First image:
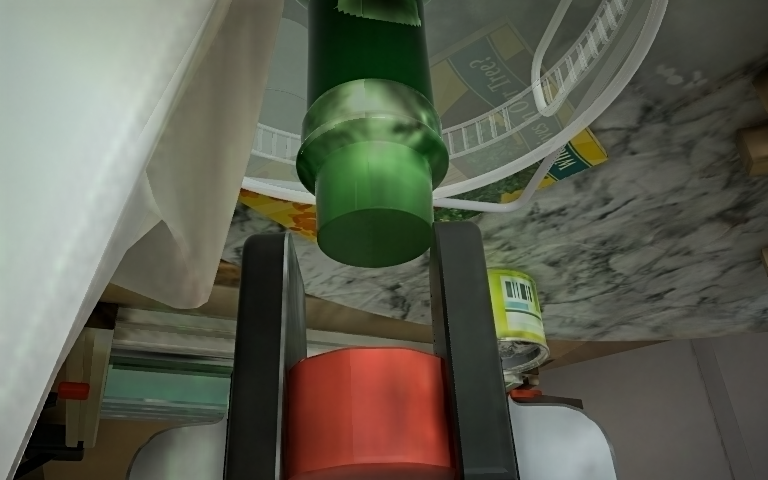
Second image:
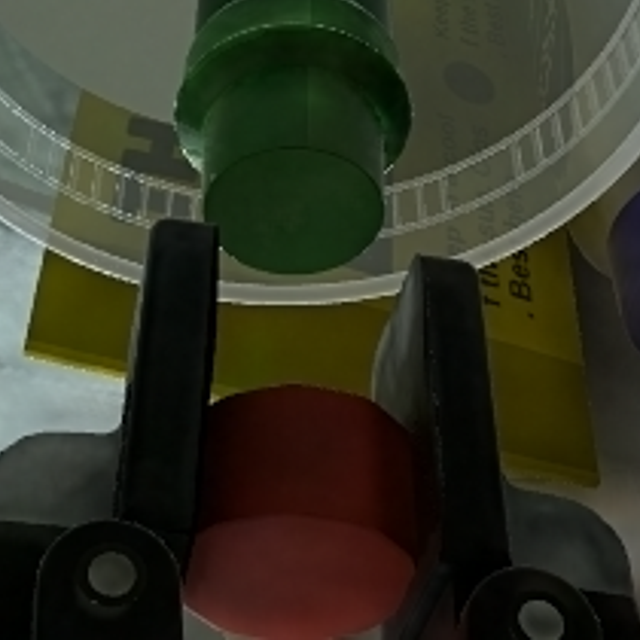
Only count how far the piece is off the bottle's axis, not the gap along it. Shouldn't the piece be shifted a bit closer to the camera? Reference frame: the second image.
Yes
